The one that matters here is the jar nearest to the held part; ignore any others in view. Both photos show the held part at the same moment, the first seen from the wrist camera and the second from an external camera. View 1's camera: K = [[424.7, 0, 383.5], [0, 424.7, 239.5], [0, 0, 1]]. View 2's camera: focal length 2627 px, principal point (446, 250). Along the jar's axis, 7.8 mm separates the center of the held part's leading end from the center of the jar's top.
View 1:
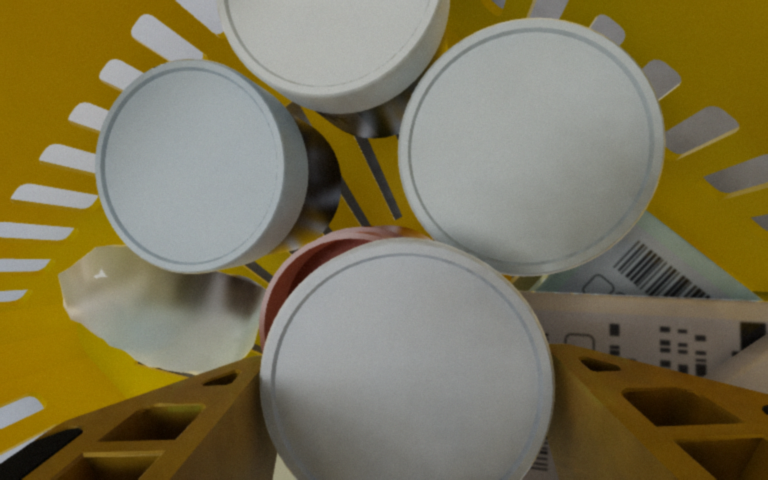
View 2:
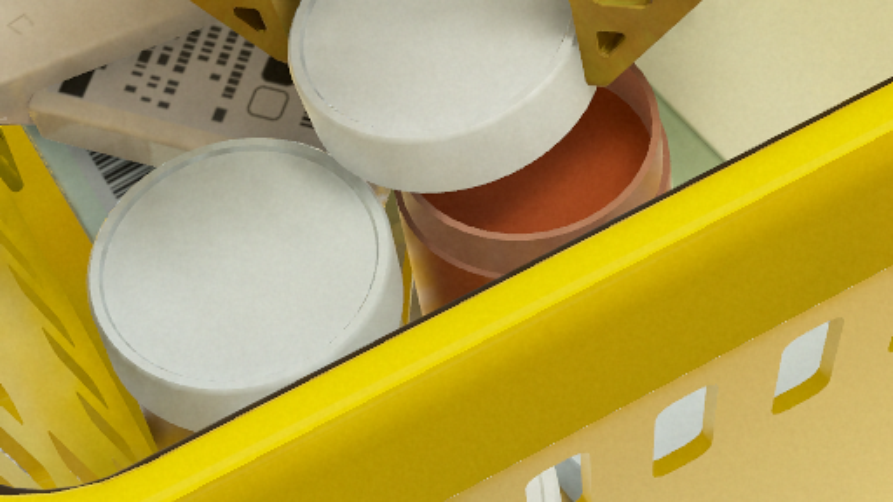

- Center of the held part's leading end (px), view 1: (404, 362)
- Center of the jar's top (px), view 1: (352, 333)
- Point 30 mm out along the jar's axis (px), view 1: (307, 378)
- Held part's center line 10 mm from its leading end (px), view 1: (404, 379)
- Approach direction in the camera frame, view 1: [0.18, -0.04, 0.98]
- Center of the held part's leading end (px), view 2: (455, 72)
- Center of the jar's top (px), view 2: (525, 129)
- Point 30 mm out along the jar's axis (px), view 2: (509, 24)
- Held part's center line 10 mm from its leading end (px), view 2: (441, 36)
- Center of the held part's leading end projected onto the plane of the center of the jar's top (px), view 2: (460, 98)
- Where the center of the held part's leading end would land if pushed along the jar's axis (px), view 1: (409, 351)
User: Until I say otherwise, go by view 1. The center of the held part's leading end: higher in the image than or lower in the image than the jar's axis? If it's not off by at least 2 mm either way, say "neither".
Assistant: Lower
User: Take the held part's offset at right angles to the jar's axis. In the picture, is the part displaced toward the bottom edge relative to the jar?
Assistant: Yes
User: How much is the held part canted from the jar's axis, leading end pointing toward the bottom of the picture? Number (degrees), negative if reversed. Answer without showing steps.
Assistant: 0
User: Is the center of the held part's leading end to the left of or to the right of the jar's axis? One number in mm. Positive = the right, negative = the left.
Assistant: 13.8
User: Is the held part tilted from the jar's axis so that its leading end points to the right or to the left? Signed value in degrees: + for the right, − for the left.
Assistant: -8
